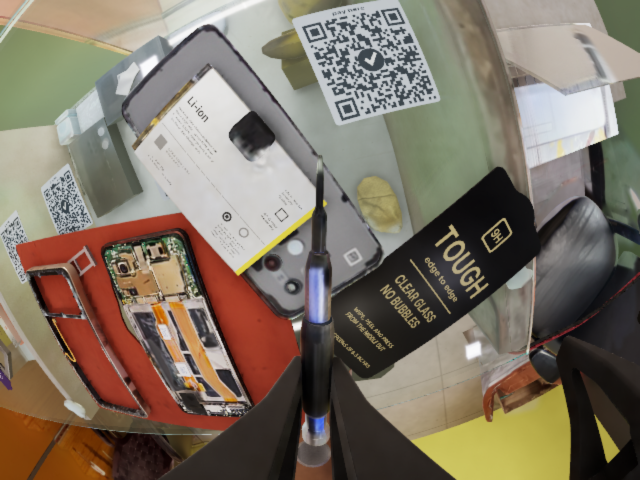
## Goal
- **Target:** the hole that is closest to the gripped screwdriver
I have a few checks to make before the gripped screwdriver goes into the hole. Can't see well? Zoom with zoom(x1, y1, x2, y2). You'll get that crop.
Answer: zoom(260, 360, 380, 480)
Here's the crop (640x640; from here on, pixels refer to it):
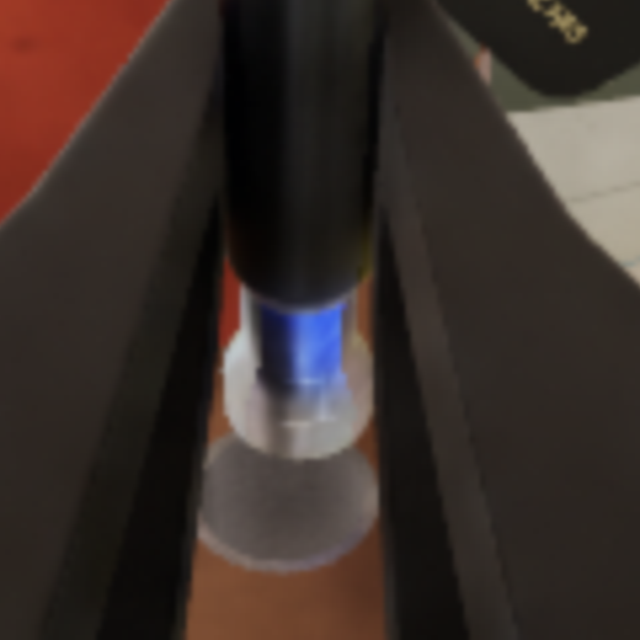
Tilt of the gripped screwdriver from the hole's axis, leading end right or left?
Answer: left
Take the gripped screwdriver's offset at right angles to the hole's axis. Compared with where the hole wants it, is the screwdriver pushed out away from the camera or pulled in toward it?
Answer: Pulled in
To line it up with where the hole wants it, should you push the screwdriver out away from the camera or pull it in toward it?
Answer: Push out
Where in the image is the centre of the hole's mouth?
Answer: (281,494)
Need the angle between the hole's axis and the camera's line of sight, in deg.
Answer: 29°
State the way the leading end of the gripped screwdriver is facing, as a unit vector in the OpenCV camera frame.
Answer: [-0.01, 0.95, 0.32]
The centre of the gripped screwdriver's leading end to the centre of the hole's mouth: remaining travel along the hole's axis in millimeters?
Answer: 27.3 mm
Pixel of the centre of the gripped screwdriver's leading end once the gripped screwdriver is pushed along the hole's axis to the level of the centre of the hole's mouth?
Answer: (312,541)
